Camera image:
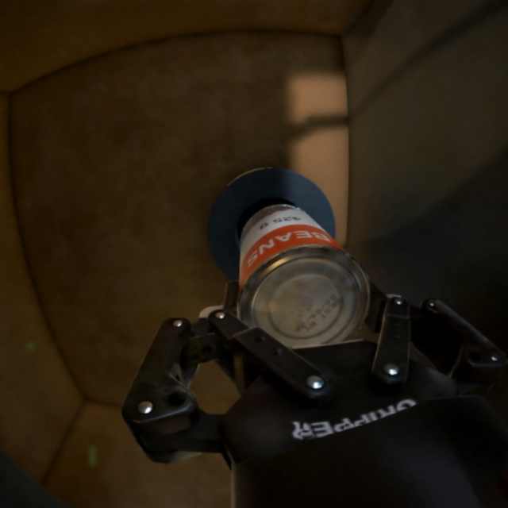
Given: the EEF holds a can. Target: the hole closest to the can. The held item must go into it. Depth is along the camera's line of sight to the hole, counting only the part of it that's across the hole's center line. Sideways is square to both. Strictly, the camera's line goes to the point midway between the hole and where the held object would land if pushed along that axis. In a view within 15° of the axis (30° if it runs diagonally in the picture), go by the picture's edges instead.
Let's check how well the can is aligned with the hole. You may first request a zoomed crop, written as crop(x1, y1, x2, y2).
crop(210, 200, 400, 390)
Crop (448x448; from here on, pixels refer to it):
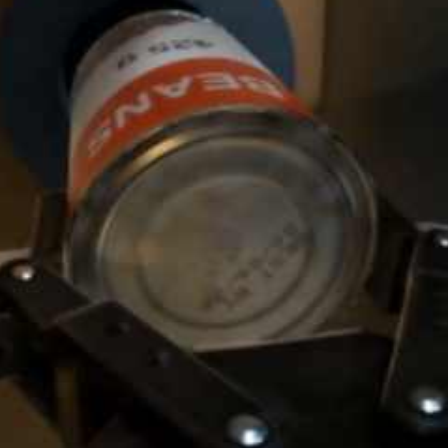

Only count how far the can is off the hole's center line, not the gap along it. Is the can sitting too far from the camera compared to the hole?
Yes

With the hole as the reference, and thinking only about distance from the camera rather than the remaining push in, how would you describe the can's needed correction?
Closer to the camera

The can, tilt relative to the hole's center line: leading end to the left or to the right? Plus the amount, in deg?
1° right

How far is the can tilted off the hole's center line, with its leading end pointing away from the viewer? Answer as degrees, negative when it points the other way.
-1

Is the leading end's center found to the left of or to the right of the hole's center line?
right

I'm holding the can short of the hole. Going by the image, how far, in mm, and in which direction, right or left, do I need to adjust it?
3.5 mm, left
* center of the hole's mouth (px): (147, 81)
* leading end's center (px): (167, 105)
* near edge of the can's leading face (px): (130, 17)
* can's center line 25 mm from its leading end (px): (176, 128)
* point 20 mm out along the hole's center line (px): (152, 94)
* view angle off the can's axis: 20°
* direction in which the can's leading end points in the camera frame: [-0.03, -0.35, 0.94]
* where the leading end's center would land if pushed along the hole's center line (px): (158, 86)
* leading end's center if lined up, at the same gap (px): (155, 99)
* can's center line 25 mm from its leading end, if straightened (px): (176, 126)
